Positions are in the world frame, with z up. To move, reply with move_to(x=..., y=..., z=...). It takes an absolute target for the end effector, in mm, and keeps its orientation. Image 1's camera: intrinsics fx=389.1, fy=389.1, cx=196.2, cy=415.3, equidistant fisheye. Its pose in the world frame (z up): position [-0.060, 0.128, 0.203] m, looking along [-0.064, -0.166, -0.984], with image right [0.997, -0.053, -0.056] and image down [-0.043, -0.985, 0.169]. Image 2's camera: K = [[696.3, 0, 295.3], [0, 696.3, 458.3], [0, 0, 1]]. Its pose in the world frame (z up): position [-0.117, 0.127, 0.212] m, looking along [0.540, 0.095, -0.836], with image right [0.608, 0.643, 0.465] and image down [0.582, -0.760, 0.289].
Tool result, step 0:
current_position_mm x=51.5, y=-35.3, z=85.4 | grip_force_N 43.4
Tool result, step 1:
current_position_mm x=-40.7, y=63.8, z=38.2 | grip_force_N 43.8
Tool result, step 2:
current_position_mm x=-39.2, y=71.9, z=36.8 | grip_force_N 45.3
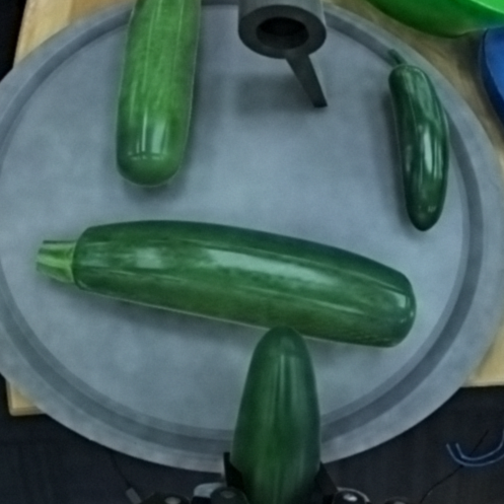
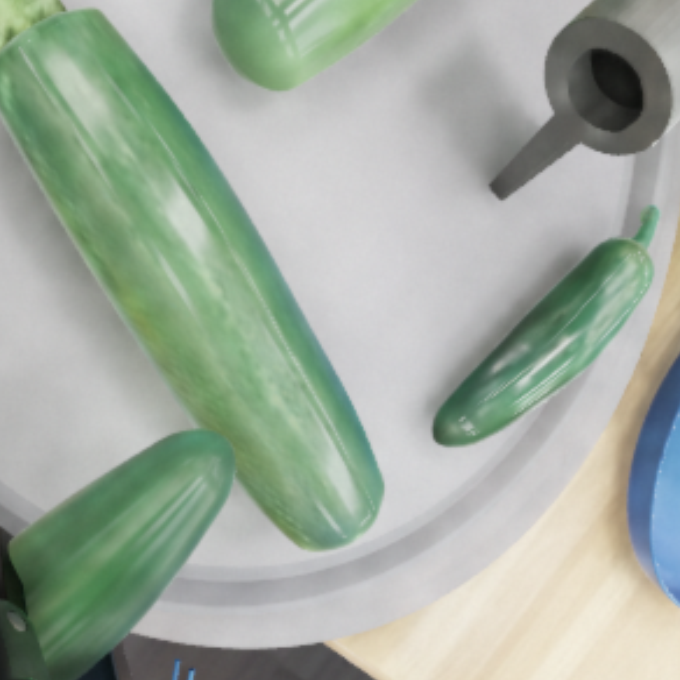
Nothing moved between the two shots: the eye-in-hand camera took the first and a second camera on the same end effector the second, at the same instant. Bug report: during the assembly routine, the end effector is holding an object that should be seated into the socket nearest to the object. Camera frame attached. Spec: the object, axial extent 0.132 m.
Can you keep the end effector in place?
move_to(x=-39.2, y=71.9, z=36.8)
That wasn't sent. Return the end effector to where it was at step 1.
move_to(x=-40.7, y=63.8, z=38.2)
